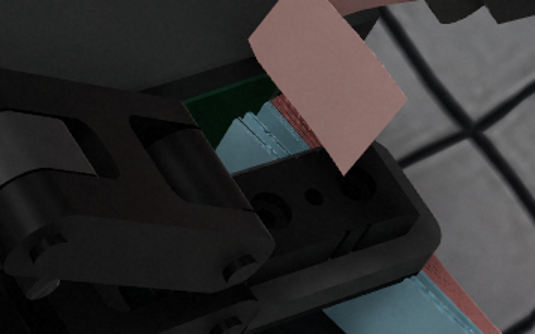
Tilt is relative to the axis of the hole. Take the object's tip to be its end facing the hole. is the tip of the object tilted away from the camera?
no

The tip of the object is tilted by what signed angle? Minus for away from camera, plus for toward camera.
+7°

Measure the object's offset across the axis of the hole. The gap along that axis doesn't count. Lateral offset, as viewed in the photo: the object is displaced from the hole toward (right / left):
Right

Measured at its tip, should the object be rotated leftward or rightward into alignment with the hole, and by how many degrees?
Rightward, 9°
